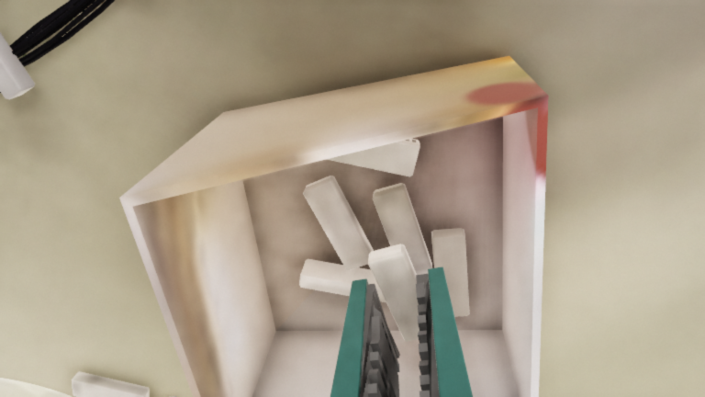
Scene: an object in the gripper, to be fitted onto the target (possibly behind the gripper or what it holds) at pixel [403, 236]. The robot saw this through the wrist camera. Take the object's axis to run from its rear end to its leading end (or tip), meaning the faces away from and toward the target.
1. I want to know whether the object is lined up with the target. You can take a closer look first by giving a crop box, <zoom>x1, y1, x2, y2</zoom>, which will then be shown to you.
<zoom>280, 140, 510, 370</zoom>
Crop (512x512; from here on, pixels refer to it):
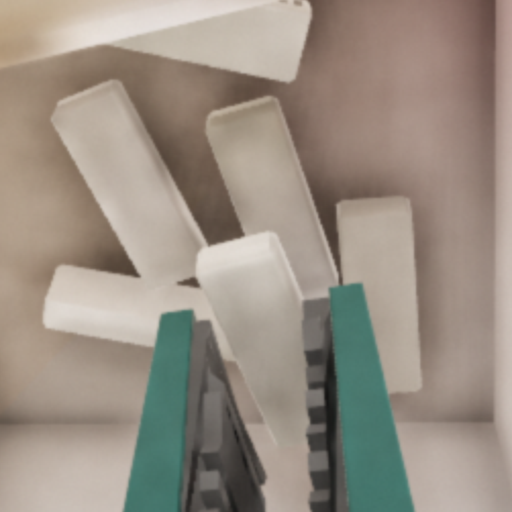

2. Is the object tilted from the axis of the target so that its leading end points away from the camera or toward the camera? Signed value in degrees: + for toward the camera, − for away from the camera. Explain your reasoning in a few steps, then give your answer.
If it were straight, the object would be seen about 37° from end-on
It's seen about 42° from end-on
Its rear end leans 42 - 37 = 5° away from the camera, so its leading end points toward the camera
=> +5

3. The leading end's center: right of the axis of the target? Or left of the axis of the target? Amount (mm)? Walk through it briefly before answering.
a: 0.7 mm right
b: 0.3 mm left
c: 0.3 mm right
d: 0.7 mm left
Leading end at (276, 329), target at (274, 215)
Gap along the axis ≈ 17.4 mm
Pushed straight on, it lands at (277, 257)
Its miss has a component of 4.7 px right
Scale that way ≈ 6.95 px/mm
Offset = 4.7 / 6.95 = 0.7 mm
=> a

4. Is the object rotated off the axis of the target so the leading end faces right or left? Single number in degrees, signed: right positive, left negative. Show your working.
Leading end at (276, 329)
10 mm back along its center line: (276, 384)
If it were straight, that would be at (275, 379)
The difference has a component of 1.4 px right
At about 8.15 px/mm, that's 1.4 / 8.15 = 0.2 mm
Its rear end leans asin(0.2 / 10) = 1° that way, so its leading end points left
=> -1

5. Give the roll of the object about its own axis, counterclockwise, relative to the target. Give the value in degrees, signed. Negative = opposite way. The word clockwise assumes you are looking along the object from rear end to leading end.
+1

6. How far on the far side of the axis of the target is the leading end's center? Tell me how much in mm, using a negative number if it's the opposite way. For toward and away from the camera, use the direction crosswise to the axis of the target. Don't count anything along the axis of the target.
+7.1

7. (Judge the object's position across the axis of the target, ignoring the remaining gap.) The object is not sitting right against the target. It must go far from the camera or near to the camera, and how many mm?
Near to the camera, by 7.1 mm.
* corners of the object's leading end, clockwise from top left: (196, 246), (274, 226), (349, 406), (277, 421)
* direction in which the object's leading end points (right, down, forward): [0.09, -0.52, 0.85]
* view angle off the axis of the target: 31 deg
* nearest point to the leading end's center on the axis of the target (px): (272, 285)
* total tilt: 5 deg
